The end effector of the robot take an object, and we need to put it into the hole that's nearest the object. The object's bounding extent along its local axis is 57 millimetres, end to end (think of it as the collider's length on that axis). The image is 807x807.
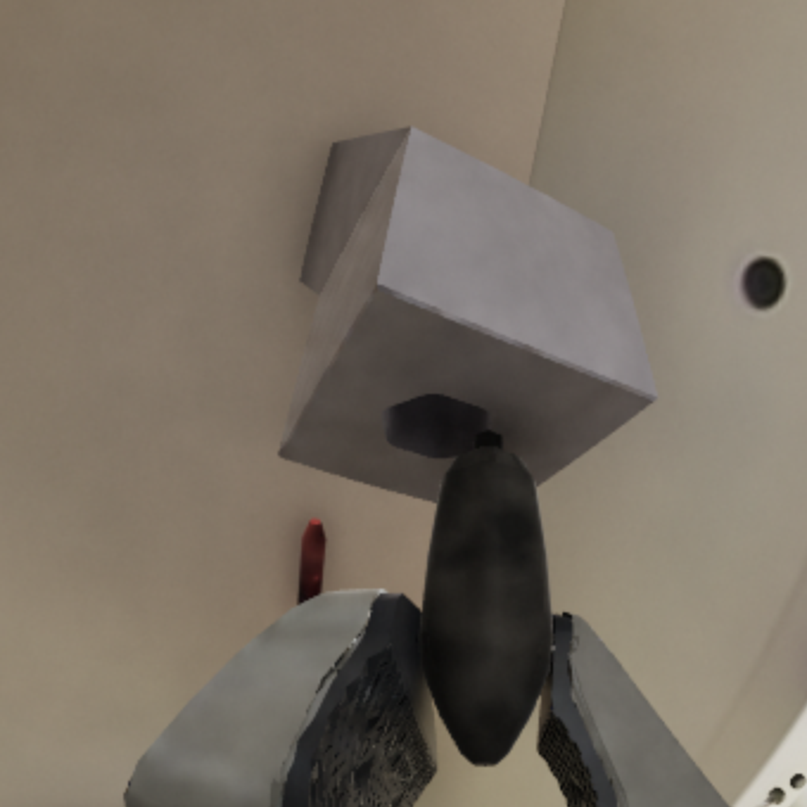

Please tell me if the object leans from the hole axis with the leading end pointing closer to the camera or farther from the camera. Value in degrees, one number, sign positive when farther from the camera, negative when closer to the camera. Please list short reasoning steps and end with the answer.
If it were straight, the object would be seen about 58° from end-on
It's seen about 48° from end-on
Its back end leans 58 - 48 = 10° closer to the camera, so its leading end points farther from the camera
Final answer: 10
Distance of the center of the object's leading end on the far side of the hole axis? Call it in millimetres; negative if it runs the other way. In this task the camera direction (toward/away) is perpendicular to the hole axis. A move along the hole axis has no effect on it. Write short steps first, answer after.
Leading end at (488, 440), hole at (437, 429)
Gap along the axis ≈ 0.9 mm
Pushed straight in, it lands at (488, 436)
Its miss has a component of 6.1 px farther from the camera
Scale that way ≈ 2.96 px/mm
Offset = 6.1 / 2.96 = 2.1 mm
Final answer: 2.1
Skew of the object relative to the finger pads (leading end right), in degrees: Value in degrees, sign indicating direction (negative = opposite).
-1
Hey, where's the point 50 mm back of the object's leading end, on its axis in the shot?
(485, 715)
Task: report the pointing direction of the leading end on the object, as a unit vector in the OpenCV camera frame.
[0.01, -0.57, 0.82]
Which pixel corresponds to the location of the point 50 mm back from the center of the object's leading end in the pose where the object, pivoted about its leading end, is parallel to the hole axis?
(492, 724)
